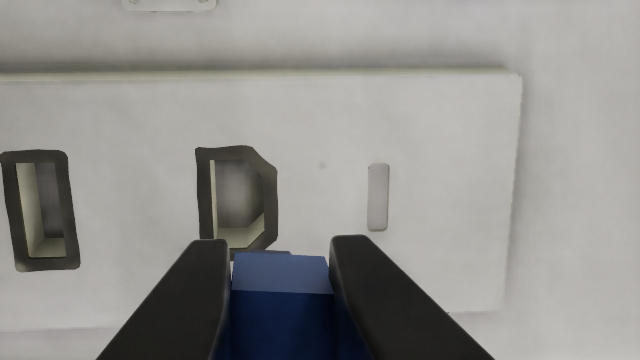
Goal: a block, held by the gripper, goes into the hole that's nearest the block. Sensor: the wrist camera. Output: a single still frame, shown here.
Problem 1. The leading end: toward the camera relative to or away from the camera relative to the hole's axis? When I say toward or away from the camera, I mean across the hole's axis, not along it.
away

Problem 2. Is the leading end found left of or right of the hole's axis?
right

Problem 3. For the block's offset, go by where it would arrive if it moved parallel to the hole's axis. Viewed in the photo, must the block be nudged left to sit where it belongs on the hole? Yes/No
Yes

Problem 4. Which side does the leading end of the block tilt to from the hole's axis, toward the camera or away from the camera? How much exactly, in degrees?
away, 9°

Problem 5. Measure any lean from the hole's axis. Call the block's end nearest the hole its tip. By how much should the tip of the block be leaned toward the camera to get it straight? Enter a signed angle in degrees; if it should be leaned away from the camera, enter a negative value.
9°

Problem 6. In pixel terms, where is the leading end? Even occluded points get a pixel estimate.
(272, 304)

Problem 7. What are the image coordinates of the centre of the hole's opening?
(237, 205)

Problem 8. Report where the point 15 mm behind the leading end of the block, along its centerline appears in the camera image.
(276, 343)

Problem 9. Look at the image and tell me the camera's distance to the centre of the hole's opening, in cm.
13.1 cm

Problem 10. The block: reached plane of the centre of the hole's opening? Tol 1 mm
no

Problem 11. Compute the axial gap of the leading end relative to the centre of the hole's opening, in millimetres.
32 mm

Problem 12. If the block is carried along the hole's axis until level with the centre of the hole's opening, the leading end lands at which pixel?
(270, 225)

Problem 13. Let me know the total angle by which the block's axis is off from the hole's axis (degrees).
9°
